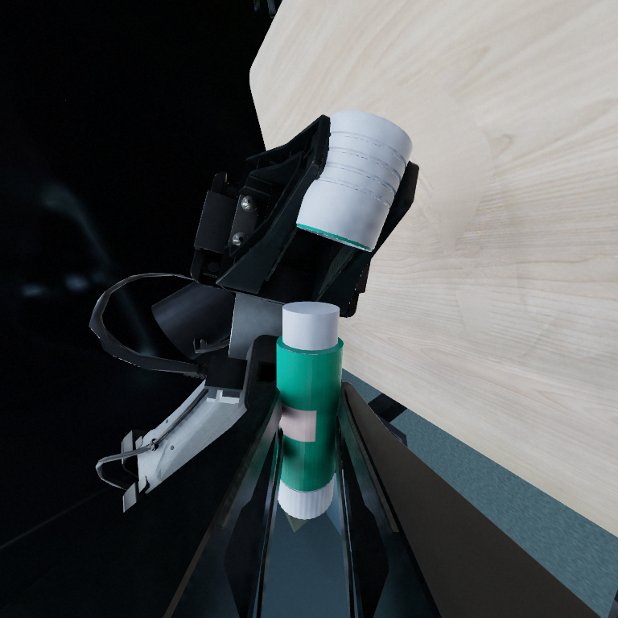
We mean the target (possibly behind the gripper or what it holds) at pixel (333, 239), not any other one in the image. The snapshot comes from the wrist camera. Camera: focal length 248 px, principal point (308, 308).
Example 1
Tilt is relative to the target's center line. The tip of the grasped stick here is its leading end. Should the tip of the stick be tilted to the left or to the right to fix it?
The tip should be tilted to the right.
